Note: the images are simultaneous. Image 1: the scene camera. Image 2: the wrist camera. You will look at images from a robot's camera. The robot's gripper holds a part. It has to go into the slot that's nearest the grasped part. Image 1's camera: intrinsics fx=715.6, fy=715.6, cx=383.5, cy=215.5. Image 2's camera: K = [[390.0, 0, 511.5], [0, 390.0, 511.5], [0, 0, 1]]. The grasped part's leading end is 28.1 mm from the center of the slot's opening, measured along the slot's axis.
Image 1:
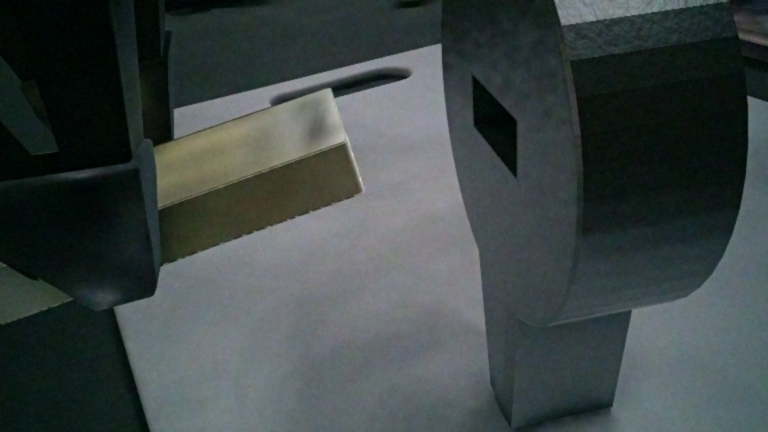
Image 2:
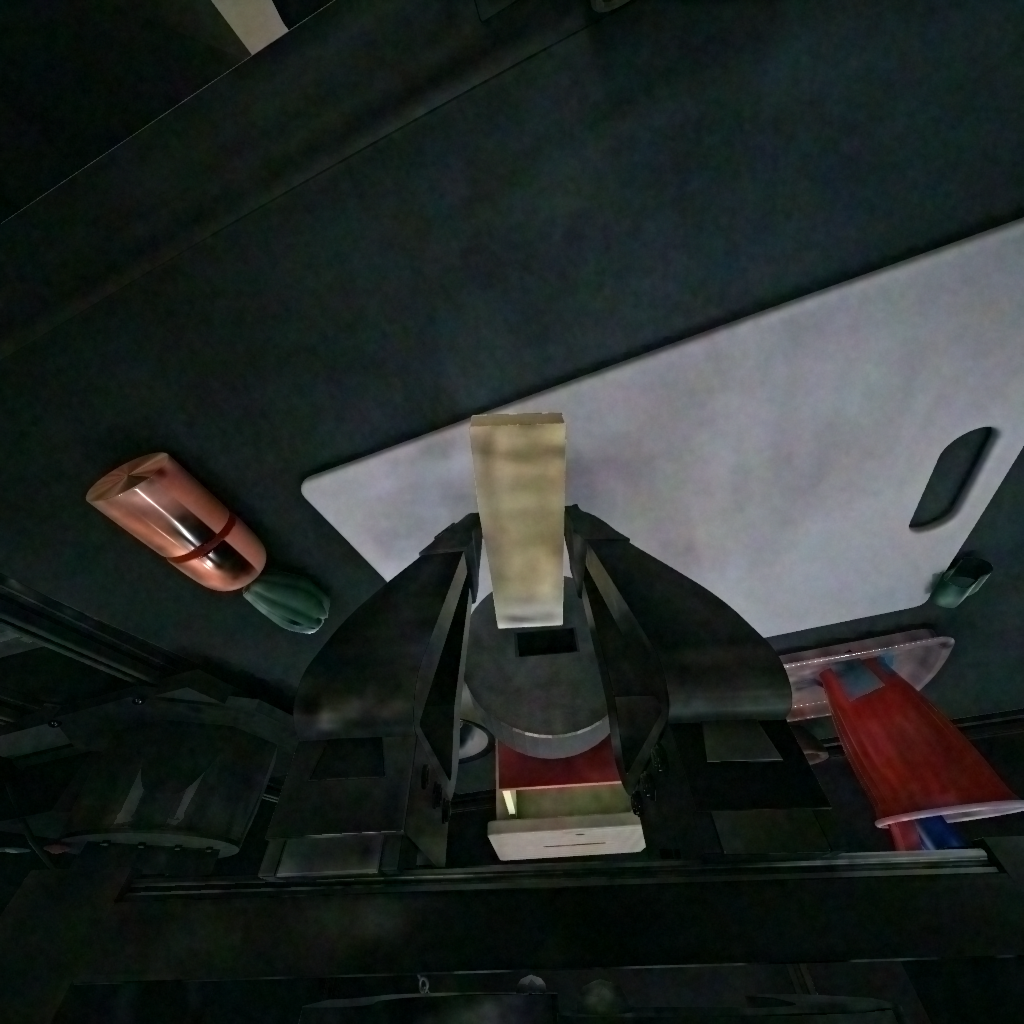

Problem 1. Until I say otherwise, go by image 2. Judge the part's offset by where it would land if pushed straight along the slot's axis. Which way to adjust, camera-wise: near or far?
Far.
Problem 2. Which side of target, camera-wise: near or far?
Near.
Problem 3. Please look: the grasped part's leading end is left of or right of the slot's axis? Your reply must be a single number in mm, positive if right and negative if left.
-6
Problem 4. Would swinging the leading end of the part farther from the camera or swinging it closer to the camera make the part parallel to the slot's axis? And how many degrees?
farther, 11°
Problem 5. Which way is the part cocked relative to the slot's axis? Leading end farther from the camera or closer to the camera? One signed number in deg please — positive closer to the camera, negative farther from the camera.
11
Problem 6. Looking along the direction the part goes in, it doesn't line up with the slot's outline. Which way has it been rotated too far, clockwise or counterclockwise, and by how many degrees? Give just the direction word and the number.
clockwise 2
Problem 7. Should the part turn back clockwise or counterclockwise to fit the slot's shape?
counterclockwise
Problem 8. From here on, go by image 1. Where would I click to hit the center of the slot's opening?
[493, 123]
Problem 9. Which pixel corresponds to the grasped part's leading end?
[347, 136]
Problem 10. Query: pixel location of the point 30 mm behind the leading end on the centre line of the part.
[181, 193]
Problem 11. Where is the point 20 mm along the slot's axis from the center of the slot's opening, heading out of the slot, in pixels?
[388, 140]
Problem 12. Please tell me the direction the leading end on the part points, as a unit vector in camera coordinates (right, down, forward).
[0.94, -0.33, 0.00]
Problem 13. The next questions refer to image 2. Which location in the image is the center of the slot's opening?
[546, 641]
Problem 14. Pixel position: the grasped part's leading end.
[529, 617]
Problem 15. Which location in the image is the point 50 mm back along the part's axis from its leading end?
[523, 505]
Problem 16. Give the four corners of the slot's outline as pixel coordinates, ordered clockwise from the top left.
[516, 633], [573, 628], [577, 651], [517, 656]
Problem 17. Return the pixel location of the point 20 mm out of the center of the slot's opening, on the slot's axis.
[545, 616]
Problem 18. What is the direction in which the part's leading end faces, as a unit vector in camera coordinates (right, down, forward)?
[0.07, 0.86, 0.51]
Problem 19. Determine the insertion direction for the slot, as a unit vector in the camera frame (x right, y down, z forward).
[0.07, 0.74, 0.67]
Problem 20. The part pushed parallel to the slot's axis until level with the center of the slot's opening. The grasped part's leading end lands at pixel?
[532, 653]
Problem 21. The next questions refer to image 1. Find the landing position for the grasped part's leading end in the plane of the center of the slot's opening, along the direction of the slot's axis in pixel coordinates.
[504, 111]
